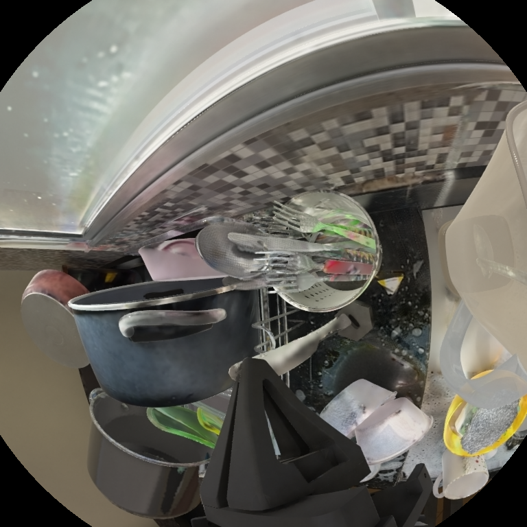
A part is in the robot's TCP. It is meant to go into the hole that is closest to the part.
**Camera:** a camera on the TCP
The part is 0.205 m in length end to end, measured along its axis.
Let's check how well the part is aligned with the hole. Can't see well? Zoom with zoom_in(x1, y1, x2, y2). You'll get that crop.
zoom_in(280, 270, 380, 370)
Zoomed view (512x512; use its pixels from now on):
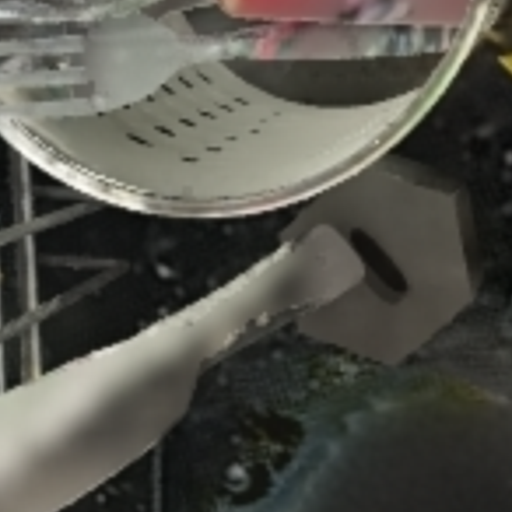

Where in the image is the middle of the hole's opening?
[374, 266]

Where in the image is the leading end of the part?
[346, 247]

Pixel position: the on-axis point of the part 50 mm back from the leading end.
[287, 287]

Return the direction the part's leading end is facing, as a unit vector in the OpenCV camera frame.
[0.60, 0.06, 0.80]

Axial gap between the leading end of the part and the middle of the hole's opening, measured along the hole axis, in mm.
Hard to tell from this far: roughly 0 to 24 mm. A closer look would help.

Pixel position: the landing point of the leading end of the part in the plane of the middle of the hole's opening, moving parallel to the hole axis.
[355, 239]

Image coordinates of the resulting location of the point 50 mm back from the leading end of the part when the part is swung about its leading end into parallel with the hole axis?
[298, 297]

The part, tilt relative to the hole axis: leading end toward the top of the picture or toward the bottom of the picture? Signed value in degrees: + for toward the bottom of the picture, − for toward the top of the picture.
+2

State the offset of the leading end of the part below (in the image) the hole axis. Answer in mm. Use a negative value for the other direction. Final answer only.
-7.2

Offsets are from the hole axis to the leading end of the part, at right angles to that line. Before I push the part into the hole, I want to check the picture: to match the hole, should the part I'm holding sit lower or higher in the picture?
lower
